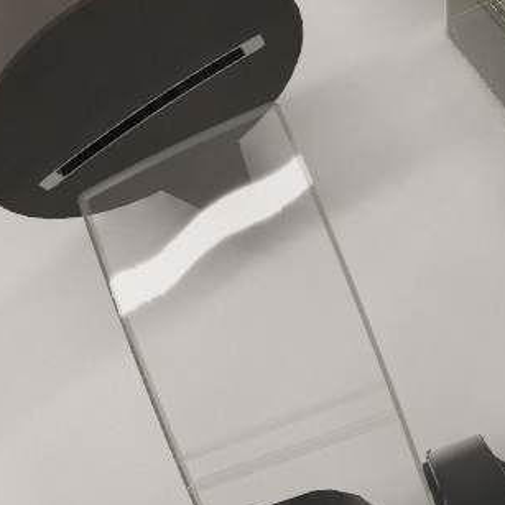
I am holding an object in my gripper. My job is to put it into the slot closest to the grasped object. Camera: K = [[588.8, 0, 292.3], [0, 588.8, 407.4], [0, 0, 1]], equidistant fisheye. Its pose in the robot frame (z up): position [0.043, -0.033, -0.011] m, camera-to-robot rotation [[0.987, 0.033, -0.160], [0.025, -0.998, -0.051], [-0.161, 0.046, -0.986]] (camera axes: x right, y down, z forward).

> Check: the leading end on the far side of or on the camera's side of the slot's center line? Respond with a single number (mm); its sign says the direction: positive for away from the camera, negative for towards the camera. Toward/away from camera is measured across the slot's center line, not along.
-1.7
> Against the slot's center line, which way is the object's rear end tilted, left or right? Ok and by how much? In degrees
Left, 9°
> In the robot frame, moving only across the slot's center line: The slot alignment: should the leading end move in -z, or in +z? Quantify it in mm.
-z, 1.7 mm
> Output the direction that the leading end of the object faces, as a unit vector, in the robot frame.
[-0.37, 0.92, 0.10]
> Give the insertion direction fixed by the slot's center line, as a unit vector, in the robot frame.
[-0.53, 0.85, 0.00]
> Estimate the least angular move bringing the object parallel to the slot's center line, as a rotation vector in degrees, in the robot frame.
[-5, -3, 10]
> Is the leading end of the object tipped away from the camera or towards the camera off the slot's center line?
Towards
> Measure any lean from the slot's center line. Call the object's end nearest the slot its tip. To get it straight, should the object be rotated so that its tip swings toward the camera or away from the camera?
Away from the camera
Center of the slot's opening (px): (147, 110)
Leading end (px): (173, 147)
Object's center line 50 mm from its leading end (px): (276, 412)
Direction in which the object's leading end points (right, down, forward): [-0.36, -0.93, -0.08]
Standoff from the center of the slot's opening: 11.1 mm
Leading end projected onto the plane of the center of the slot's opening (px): (147, 104)
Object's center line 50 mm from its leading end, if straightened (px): (317, 392)
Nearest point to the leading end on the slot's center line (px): (173, 153)
